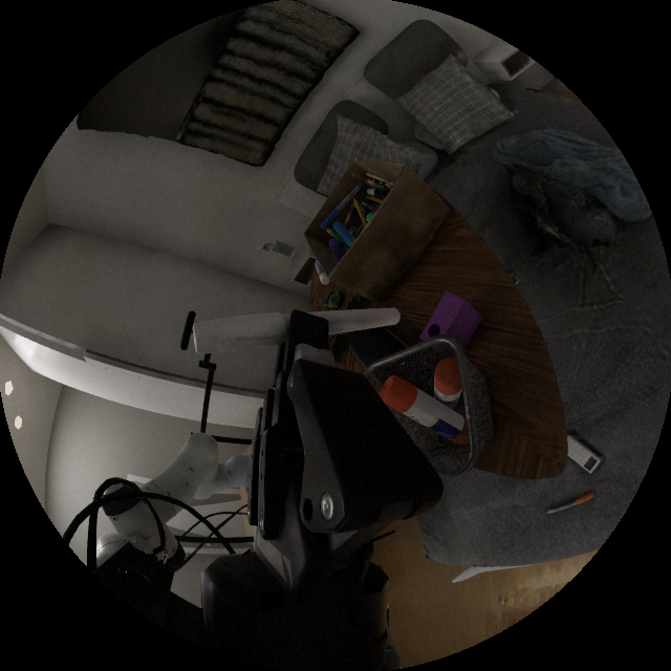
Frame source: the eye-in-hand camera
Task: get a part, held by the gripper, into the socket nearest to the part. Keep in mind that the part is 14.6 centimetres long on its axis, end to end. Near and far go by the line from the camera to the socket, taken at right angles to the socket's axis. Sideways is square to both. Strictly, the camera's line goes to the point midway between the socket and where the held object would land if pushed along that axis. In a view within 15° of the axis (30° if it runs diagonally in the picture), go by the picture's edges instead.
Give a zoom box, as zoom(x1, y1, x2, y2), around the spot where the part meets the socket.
zoom(310, 240, 460, 390)
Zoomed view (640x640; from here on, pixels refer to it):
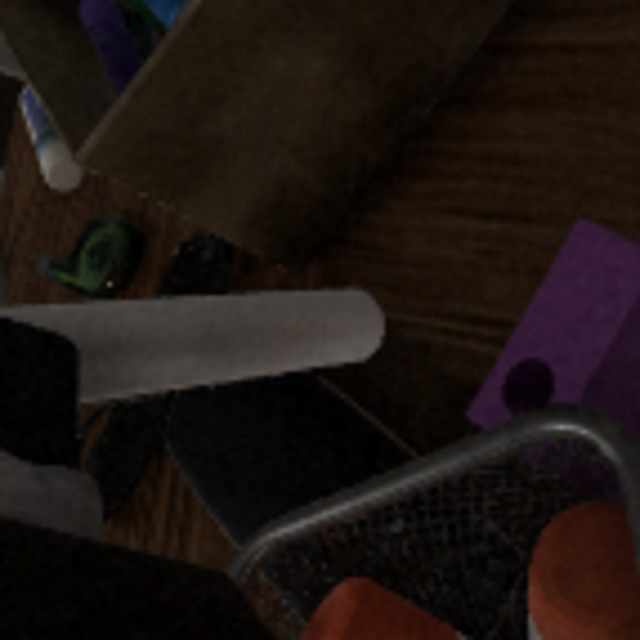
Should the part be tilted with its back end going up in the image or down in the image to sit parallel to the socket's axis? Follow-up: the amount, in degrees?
up, 19°
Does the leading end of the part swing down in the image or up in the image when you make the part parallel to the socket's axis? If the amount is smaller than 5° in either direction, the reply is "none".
down
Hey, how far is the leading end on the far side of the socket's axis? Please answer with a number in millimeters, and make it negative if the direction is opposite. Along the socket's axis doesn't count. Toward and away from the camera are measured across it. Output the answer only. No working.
-4.4
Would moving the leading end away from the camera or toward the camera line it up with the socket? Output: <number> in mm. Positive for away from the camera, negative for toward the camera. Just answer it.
4.4
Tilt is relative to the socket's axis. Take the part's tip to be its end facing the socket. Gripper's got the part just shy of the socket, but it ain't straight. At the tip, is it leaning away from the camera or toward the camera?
Away
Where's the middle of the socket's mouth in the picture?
(527, 388)
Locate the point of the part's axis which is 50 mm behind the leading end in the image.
(161, 344)
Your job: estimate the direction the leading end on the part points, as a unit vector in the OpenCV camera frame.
[0.78, -0.12, 0.61]
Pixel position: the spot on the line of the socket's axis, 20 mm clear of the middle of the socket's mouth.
(483, 363)
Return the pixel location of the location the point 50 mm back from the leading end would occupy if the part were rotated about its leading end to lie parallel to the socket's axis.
(156, 226)
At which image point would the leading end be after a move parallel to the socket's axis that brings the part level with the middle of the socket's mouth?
(530, 414)
